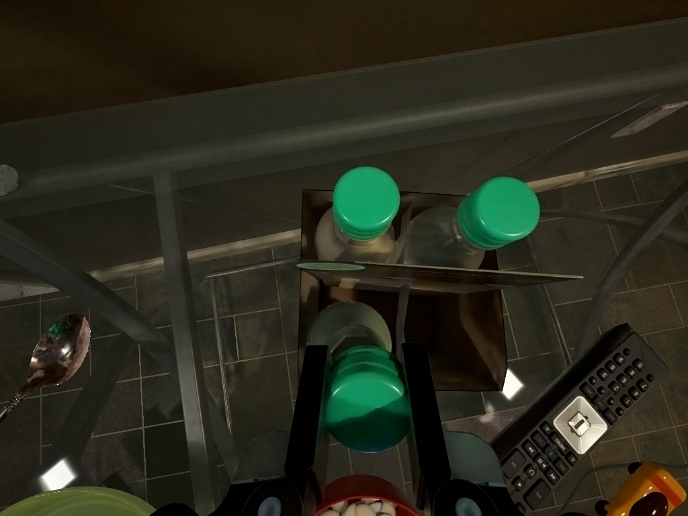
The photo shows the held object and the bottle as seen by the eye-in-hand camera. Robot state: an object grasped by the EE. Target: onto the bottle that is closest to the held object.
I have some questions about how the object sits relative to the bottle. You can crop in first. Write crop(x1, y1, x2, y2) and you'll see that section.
crop(290, 290, 450, 450)
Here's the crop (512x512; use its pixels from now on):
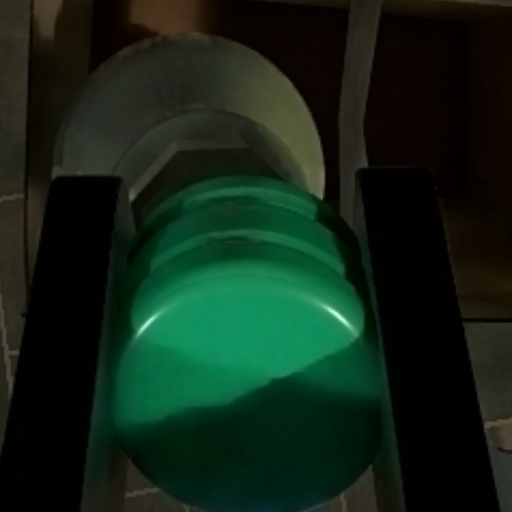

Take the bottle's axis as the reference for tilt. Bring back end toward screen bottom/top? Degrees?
Toward screen top, 21°
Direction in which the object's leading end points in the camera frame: [0.07, -0.20, 0.98]

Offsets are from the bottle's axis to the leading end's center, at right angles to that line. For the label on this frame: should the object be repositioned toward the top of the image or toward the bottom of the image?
Top

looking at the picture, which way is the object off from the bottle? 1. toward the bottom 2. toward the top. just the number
1
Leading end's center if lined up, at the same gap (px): (221, 249)
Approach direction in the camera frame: [-0.03, 0.17, 0.99]

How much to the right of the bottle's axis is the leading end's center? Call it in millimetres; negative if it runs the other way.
2
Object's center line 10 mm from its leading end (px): (246, 353)

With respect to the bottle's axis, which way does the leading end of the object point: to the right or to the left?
Right
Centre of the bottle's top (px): (217, 240)
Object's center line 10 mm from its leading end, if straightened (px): (257, 313)
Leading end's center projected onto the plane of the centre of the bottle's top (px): (240, 277)
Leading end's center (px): (245, 288)
